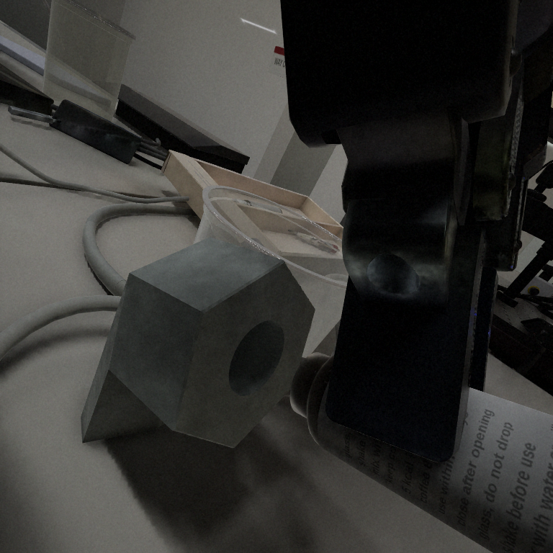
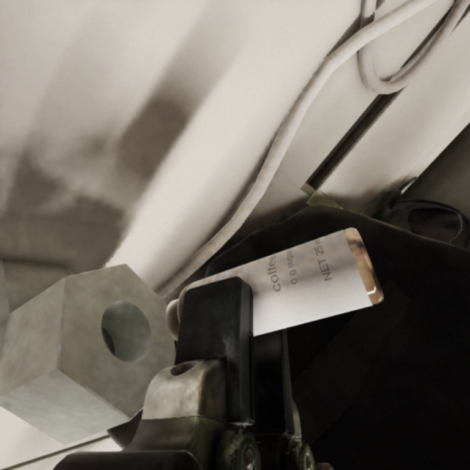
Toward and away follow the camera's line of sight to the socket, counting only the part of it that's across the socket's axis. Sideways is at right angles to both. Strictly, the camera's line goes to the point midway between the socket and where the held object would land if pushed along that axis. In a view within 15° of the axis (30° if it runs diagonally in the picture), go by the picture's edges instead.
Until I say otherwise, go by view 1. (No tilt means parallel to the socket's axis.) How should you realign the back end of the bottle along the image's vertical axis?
Tilt it down

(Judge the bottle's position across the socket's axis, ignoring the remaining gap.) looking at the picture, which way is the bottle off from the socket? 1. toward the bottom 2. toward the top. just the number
2

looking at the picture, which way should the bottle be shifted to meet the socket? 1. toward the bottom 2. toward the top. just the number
1

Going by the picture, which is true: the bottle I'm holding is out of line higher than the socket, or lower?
higher

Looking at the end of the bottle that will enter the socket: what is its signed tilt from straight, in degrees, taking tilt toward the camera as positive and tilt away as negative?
-7°

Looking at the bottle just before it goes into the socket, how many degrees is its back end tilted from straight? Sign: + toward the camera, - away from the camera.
+7°

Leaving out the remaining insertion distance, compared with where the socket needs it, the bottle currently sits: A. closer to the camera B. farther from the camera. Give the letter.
A
